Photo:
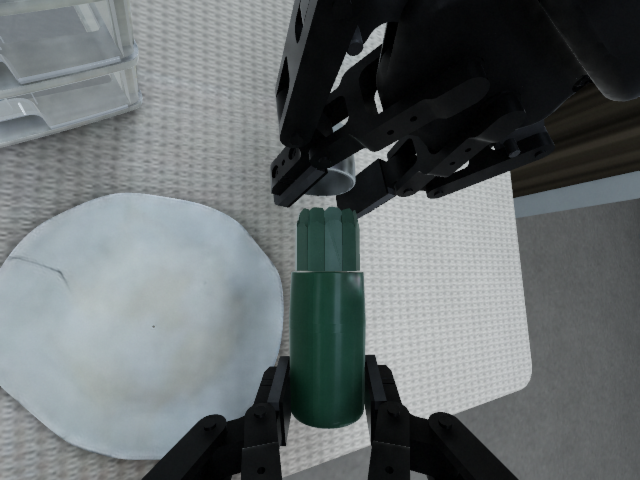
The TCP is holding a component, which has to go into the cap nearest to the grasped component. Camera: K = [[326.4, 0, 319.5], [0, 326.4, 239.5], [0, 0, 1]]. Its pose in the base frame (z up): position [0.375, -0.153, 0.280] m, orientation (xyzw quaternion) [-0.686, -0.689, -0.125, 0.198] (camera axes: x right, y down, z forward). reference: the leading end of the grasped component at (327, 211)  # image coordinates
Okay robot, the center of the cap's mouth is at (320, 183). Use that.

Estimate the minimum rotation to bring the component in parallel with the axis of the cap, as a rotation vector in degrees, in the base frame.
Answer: [0, -8, -5]

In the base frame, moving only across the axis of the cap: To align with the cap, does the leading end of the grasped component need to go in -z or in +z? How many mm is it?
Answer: 9.7 mm -z

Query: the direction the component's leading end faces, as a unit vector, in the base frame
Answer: [-1.00, 0.01, 0.03]

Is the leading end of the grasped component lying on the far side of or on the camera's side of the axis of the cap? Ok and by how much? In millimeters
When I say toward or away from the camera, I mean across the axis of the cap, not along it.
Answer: 9.1 mm to the camera's side

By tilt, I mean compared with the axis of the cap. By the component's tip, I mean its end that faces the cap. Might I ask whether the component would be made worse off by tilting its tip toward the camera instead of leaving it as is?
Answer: Yes

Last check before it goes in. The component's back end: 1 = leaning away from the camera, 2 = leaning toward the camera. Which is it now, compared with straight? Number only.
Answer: 1
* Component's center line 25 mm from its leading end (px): (327, 259)
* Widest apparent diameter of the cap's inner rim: 61 px
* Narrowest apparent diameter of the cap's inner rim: 25 px
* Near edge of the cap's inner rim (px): (320, 169)
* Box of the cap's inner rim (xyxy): [290, 169, 351, 195]
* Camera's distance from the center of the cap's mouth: 18.6 cm
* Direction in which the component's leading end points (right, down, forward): [0.00, -1.00, 0.08]

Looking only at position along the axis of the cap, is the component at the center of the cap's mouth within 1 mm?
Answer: No
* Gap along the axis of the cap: 19.4 mm
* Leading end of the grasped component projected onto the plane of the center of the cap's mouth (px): (327, 176)
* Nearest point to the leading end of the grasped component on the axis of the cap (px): (320, 216)
